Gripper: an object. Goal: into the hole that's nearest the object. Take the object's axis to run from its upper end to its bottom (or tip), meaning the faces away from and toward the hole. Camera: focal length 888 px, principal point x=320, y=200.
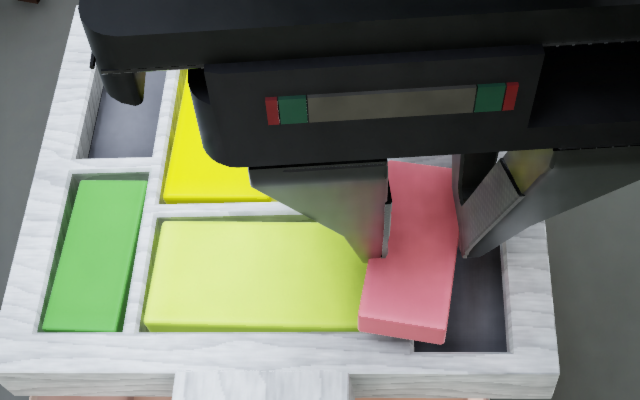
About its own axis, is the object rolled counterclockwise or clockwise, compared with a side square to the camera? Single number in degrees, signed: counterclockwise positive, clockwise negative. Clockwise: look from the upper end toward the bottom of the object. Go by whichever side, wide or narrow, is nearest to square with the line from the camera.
-3
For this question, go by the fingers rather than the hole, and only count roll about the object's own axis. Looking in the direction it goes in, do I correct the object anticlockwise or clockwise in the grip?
anticlockwise
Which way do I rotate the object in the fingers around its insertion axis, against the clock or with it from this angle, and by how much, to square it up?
Against the clock, 14°
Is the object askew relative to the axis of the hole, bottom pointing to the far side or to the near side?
Near side
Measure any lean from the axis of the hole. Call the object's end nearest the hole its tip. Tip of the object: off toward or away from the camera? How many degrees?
Toward, 4°
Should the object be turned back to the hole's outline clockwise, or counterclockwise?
counterclockwise
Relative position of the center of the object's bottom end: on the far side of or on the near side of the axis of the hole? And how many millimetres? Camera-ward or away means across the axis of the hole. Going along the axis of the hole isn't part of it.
Near side, 1.7 mm
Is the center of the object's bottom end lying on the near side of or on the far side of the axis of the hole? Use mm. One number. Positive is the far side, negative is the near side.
-1.7
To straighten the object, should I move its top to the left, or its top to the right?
Top to the left
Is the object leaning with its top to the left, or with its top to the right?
Top to the right
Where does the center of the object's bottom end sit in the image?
x=413, y=256
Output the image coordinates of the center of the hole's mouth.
x=457, y=260
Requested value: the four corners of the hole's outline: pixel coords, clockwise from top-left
x=409, y=178, x=499, y=176, x=512, y=352, x=411, y=352
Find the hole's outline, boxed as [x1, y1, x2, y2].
[409, 176, 512, 352]
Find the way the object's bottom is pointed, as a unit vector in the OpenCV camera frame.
[0.04, 0.58, 0.82]
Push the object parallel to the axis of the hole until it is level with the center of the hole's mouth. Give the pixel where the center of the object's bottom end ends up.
x=414, y=266
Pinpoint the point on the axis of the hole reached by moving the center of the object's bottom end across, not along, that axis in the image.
x=458, y=249
